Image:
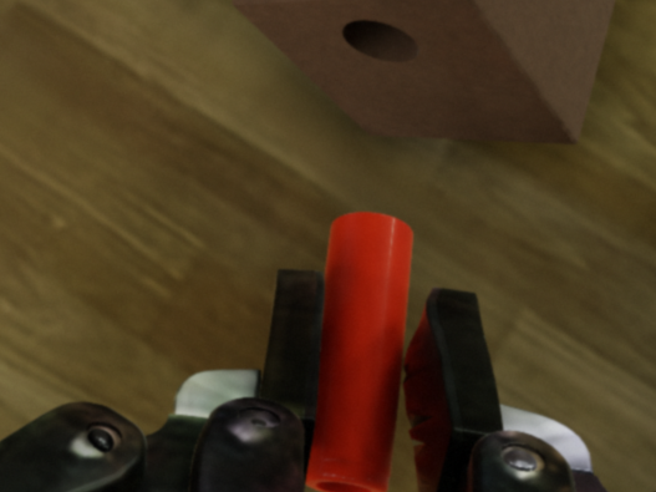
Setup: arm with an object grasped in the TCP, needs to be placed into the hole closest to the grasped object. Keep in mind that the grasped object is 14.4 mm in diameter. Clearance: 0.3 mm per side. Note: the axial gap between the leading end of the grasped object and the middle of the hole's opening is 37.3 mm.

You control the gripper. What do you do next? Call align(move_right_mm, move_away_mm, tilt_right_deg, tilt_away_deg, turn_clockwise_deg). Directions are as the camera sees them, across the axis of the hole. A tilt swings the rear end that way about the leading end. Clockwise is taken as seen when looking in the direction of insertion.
align(-9.2, 3.8, -10, 10, 0)

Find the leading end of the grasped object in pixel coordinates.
(371, 230)

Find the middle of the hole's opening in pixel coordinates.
(380, 41)

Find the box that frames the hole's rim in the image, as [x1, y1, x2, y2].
[342, 20, 418, 62]

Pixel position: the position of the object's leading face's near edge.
(377, 212)

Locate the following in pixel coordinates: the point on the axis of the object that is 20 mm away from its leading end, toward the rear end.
(360, 337)

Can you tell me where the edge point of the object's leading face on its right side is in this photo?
(412, 236)

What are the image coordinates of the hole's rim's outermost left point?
(342, 30)

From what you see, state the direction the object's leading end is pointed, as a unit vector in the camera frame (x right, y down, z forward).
[0.16, -0.88, 0.45]

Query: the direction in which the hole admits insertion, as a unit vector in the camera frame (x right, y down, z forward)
[0.33, -0.90, 0.27]

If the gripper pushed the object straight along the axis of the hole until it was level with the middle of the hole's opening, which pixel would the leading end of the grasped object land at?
(430, 47)
